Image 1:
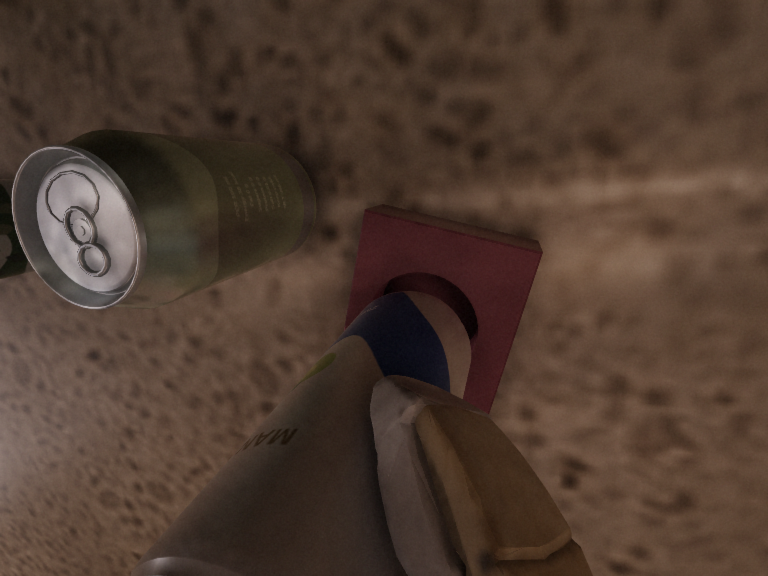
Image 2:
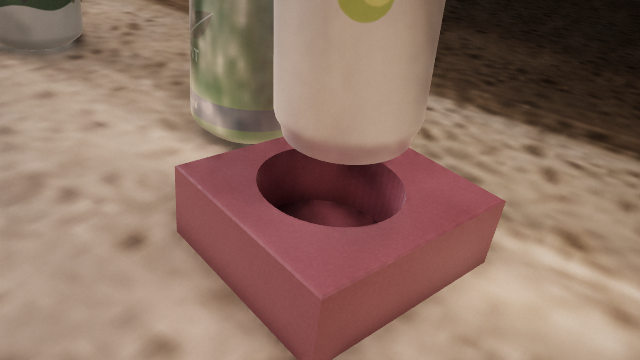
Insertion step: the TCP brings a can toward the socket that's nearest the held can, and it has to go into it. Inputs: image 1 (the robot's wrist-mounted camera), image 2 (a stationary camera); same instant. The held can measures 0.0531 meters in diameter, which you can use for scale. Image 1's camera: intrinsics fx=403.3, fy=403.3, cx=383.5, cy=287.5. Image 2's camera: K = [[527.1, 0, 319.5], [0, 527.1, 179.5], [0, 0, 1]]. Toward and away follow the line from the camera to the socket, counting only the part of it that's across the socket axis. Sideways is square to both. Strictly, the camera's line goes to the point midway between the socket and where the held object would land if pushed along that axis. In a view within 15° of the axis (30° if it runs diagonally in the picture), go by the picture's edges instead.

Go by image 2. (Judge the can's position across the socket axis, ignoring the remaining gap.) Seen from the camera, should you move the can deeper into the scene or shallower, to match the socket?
Shallower

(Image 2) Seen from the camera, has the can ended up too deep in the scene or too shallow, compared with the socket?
Too deep

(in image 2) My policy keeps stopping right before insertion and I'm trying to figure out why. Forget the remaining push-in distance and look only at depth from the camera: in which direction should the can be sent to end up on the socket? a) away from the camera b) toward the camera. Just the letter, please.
b

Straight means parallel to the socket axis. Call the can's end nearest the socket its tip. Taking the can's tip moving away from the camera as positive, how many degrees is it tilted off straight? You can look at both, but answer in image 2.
3°

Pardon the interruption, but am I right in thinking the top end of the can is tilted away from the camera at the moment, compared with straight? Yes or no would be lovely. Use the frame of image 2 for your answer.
No

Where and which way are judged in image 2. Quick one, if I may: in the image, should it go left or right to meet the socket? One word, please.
left

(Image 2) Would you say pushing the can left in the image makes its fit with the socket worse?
No

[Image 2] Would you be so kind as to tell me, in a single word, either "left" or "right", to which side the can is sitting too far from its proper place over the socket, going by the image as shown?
right

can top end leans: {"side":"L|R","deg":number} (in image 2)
{"side":"L","deg":3}

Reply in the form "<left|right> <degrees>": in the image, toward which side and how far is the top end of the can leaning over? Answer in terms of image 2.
left 3
